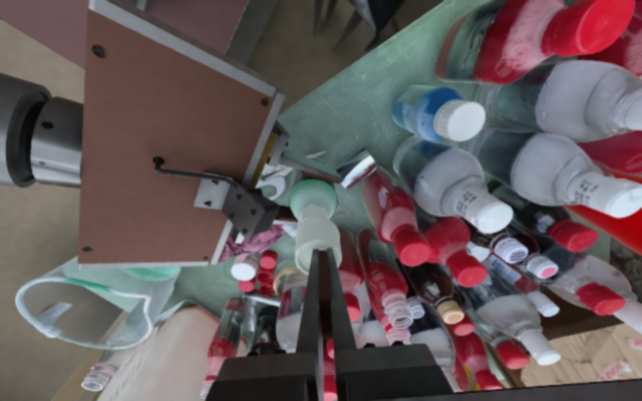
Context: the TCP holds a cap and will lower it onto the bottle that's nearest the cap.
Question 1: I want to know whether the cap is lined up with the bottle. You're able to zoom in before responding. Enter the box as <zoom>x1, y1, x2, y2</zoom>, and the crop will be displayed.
<zoom>260, 180, 370, 290</zoom>
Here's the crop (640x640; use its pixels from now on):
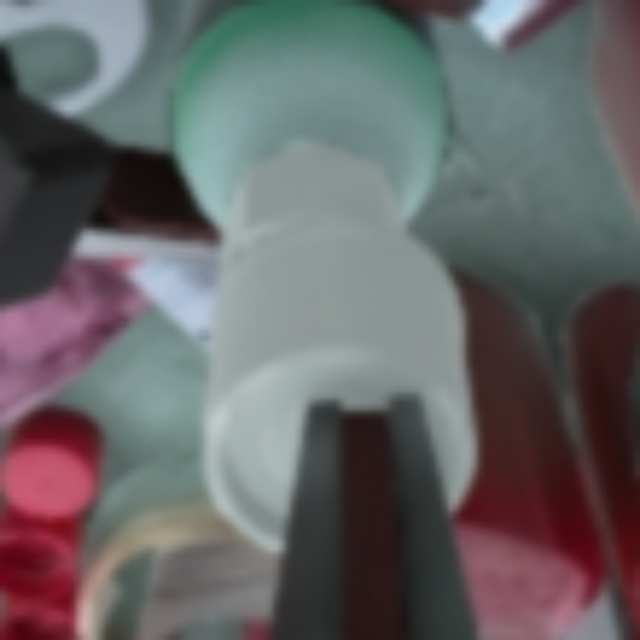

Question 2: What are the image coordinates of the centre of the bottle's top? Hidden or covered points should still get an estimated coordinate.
(316, 289)

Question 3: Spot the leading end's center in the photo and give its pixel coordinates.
(336, 321)

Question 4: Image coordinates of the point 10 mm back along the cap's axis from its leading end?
(337, 370)

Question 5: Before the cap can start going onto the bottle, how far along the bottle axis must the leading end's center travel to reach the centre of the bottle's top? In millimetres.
9 mm

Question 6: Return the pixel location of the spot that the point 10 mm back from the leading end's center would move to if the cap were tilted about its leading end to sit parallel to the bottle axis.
(339, 373)

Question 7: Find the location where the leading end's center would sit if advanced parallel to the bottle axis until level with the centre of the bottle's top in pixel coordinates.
(334, 279)

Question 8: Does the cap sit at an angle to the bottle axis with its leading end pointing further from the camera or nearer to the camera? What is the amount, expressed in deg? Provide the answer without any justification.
3° further

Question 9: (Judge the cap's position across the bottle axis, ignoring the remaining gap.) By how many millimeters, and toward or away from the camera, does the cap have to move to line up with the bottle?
1 mm away from the camera.

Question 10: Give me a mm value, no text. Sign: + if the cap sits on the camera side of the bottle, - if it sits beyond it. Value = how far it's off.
1

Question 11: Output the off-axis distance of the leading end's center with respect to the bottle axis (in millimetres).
3
